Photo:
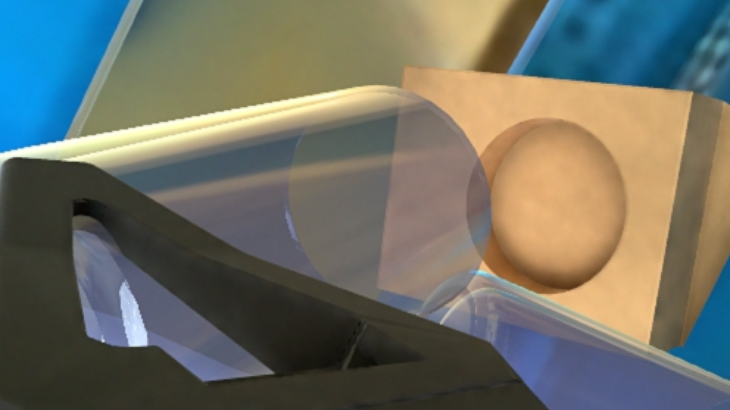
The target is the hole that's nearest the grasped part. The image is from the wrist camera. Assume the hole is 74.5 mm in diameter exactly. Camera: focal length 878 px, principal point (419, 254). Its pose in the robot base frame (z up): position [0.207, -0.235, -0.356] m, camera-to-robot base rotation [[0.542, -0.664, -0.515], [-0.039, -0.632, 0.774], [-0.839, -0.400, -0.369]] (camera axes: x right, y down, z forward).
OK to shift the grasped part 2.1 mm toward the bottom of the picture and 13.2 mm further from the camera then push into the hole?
Not yet. Tilt the grasped part's tail end 10° toward the top of the picture and 7° further from the camera, pivoting on its leading end. Then make that move, and guide it straight in.
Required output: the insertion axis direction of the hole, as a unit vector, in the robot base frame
[-0.08, 0.65, -0.75]
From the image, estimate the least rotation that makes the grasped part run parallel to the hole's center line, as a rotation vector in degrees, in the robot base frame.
[-12, 1, 2]
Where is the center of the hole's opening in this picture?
(541, 206)
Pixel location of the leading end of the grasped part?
(383, 204)
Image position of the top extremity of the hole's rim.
(539, 117)
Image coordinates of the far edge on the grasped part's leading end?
(286, 210)
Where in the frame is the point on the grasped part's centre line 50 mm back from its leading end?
(283, 243)
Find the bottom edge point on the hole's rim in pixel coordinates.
(543, 294)
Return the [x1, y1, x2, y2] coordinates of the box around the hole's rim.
[465, 117, 626, 293]
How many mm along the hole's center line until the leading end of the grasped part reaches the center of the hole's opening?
130.0 mm
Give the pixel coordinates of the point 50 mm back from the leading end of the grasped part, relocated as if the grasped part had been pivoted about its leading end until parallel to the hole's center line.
(261, 207)
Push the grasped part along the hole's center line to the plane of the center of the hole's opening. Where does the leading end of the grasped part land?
(570, 200)
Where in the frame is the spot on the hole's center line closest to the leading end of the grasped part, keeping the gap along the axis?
(347, 212)
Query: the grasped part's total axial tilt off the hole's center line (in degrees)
12°
